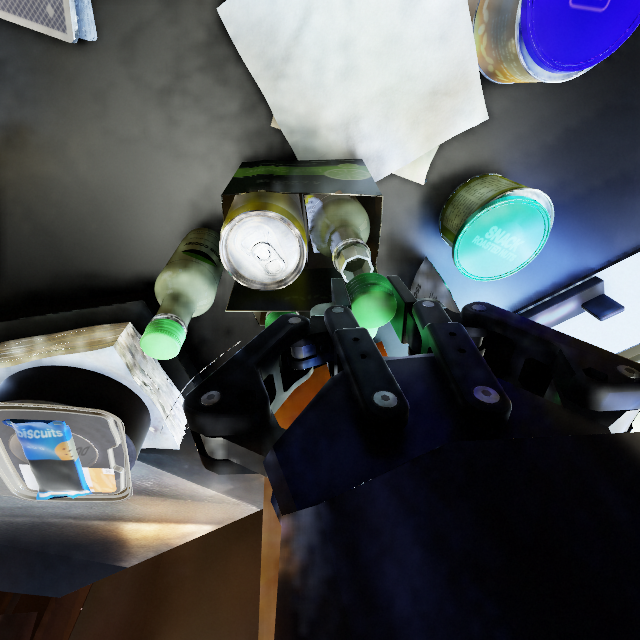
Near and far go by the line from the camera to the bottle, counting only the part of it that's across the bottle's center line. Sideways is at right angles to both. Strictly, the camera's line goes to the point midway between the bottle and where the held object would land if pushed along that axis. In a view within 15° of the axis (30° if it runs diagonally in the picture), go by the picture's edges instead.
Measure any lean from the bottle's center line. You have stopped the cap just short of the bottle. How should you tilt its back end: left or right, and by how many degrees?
Right, 4°
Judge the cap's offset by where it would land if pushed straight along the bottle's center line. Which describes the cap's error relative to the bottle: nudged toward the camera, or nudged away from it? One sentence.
It's nudged toward the camera.
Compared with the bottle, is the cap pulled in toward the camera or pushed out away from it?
Pulled in
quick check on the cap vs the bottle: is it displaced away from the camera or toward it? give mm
toward the camera, 2.4 mm
